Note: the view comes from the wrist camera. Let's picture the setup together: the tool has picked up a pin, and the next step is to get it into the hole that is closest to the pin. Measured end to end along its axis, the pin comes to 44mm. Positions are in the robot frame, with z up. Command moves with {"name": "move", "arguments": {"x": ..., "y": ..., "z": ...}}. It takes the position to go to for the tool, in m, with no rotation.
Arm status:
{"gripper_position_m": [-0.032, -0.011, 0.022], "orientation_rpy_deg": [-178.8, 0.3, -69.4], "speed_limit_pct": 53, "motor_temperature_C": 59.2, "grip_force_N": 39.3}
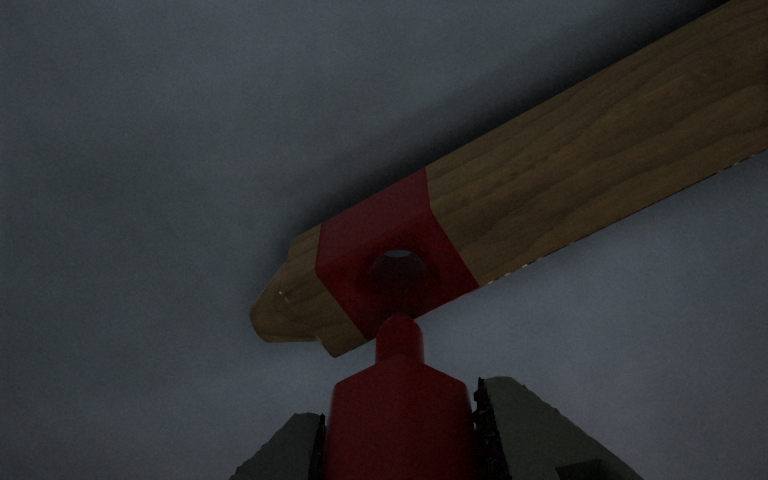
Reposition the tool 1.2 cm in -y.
{"name": "move", "arguments": {"x": -0.032, "y": -0.023, "z": 0.022}}
